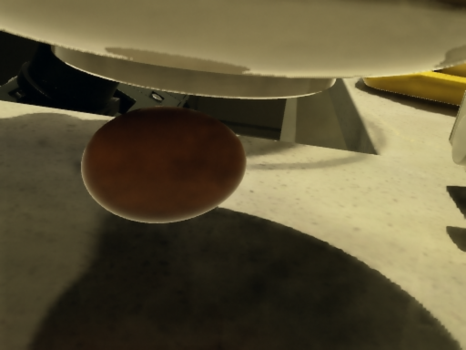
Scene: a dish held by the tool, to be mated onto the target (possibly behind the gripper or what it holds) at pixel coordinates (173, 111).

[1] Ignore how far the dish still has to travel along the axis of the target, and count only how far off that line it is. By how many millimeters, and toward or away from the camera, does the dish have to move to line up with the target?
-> 16 mm away from the camera.

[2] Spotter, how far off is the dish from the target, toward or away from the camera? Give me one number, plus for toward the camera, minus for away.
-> +16 mm

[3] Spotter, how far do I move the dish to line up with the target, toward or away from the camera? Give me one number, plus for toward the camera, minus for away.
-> -16 mm

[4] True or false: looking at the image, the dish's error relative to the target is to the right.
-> True
